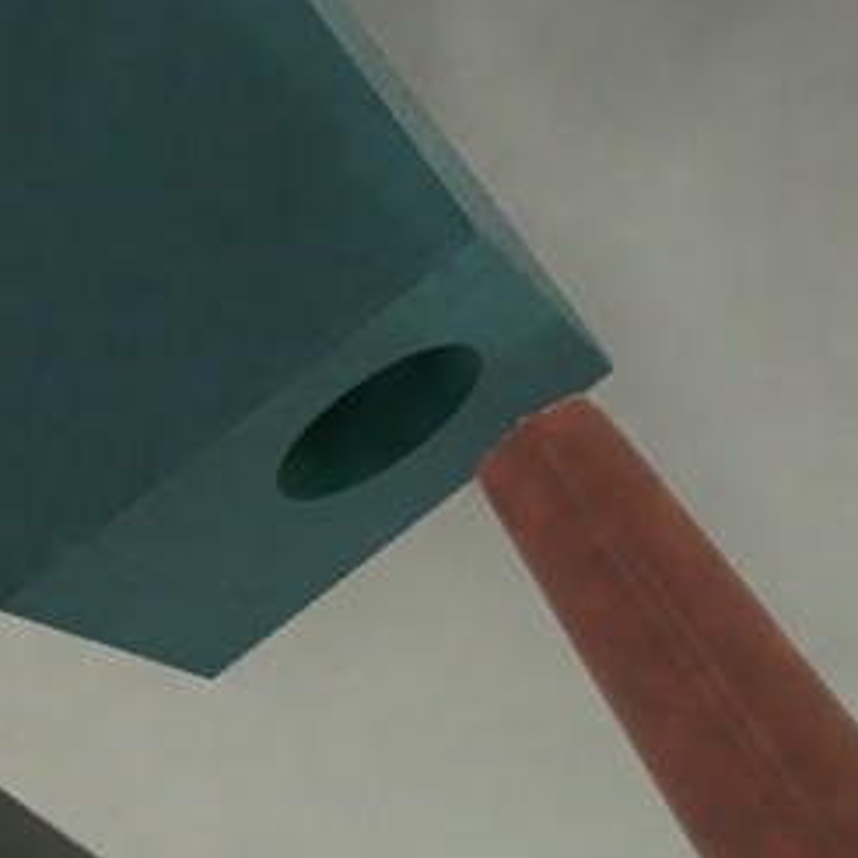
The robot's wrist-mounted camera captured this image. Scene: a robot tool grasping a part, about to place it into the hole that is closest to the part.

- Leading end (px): (521, 417)
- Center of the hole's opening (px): (380, 423)
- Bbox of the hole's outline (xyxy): [276, 343, 482, 499]
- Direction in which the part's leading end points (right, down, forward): [-0.56, -0.79, 0.24]
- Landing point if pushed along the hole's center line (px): (436, 299)
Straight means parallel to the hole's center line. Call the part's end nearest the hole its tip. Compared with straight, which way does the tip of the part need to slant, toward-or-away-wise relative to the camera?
Away from the camera
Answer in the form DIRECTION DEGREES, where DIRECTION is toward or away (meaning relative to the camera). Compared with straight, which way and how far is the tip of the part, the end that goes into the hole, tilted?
toward 8.9
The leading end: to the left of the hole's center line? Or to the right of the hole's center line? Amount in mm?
5.4 mm right
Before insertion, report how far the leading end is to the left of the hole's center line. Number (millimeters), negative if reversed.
-5.4
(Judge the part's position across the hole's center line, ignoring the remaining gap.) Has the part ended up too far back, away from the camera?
No
